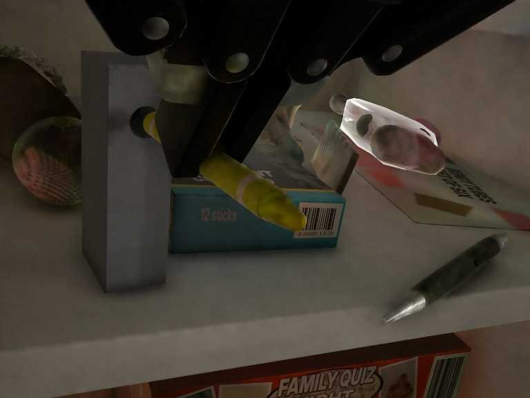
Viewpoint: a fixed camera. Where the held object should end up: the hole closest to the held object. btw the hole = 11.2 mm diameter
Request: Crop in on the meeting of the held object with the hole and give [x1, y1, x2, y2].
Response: [90, 70, 190, 170]
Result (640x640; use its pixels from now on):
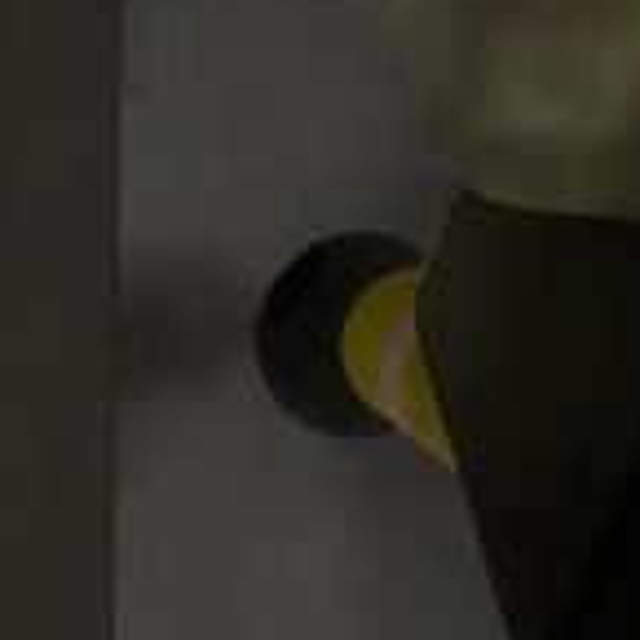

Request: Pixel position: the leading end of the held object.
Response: (404, 334)

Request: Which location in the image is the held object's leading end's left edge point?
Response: (333, 344)

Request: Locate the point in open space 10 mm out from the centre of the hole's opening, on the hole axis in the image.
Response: (426, 384)

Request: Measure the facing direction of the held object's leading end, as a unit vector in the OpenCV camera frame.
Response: [-0.51, -0.35, 0.79]

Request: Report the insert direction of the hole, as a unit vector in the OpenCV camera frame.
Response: [-0.51, -0.36, 0.79]

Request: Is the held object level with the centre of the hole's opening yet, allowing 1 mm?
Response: No

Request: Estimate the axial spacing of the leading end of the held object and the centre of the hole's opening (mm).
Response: 7 mm

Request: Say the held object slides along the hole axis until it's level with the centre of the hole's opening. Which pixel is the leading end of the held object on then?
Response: (359, 302)

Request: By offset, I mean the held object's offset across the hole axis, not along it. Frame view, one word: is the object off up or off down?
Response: up
